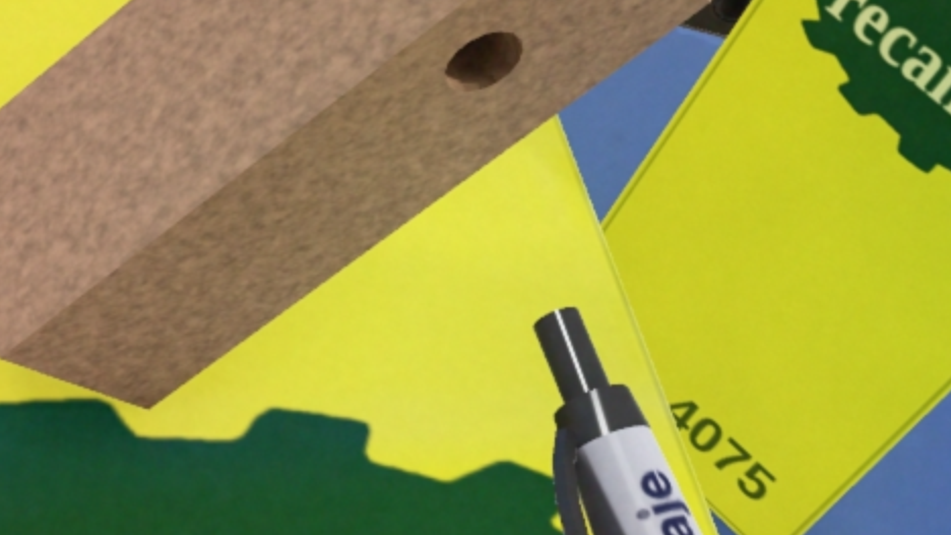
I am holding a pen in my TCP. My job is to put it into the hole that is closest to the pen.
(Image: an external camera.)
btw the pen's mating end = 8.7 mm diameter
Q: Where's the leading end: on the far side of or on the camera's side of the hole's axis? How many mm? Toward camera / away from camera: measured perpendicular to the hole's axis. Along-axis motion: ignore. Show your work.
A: Leading end at [555, 318], hole at [483, 62]
Gap along the axis ≈ 28.8 mm
Pushed straight in, it lands at [449, 117]
Its miss has a component of 31.3 px away from the camera
Scale that way ≈ 5.03 px/mm
Offset = 31.3 / 5.03 = 6.2 mm
=> Far side, 6.2 mm
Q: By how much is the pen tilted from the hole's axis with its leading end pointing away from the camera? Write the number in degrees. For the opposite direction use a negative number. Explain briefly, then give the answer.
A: If it were straight, the pen would be seen about 64° from end-on
It's seen about 71° from end-on
Its tail end leans 71 - 64 = 7° away from the camera, so its leading end points towards the camera
=> -7
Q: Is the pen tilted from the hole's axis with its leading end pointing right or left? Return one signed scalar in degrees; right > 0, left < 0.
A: 5
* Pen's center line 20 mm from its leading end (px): [627, 490]
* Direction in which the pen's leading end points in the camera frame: [-0.33, -0.87, 0.36]
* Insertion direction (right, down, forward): [-0.37, -0.80, 0.47]
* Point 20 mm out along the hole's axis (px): [560, 200]
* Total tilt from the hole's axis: 8°
